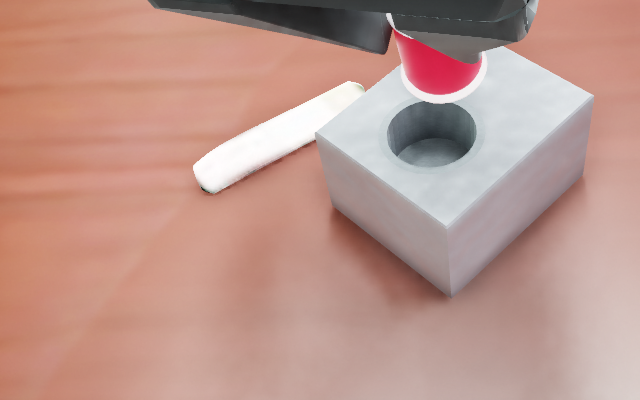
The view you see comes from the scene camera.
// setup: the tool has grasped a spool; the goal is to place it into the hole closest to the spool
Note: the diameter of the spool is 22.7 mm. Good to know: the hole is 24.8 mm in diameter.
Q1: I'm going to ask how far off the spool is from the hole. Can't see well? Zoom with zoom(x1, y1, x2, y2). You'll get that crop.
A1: zoom(310, 0, 530, 220)
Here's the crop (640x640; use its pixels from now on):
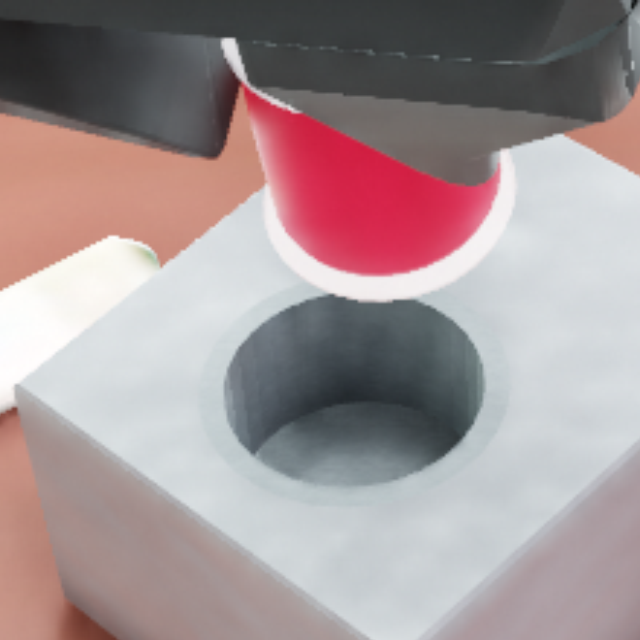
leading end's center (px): [389, 199]
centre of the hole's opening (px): [352, 386]
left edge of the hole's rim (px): [222, 396]
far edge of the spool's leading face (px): [380, 101]
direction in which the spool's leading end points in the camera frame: [0.23, 0.46, 0.85]
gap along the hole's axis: 18.3 mm
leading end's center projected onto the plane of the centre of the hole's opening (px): [397, 335]
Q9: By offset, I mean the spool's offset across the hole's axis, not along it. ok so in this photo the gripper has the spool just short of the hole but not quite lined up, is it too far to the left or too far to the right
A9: too far to the right
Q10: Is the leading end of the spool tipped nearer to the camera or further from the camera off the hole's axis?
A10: further
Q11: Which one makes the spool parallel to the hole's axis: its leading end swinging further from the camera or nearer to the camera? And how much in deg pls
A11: nearer, 9°
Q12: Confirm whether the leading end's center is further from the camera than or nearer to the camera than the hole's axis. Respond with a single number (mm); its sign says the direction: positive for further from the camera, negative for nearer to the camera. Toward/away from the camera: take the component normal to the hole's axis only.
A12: 6.0
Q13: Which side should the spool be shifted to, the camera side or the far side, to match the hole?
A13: The camera side, 6.0 mm.
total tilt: 10°
